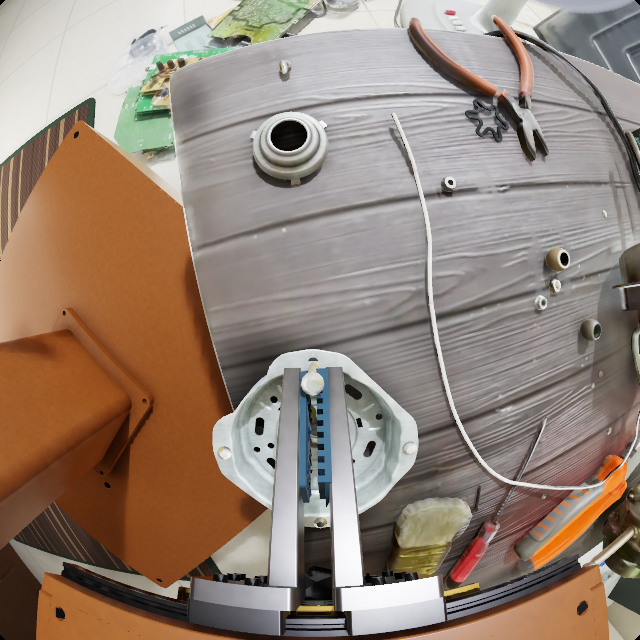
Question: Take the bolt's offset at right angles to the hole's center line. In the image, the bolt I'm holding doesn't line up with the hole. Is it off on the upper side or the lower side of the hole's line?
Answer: upper
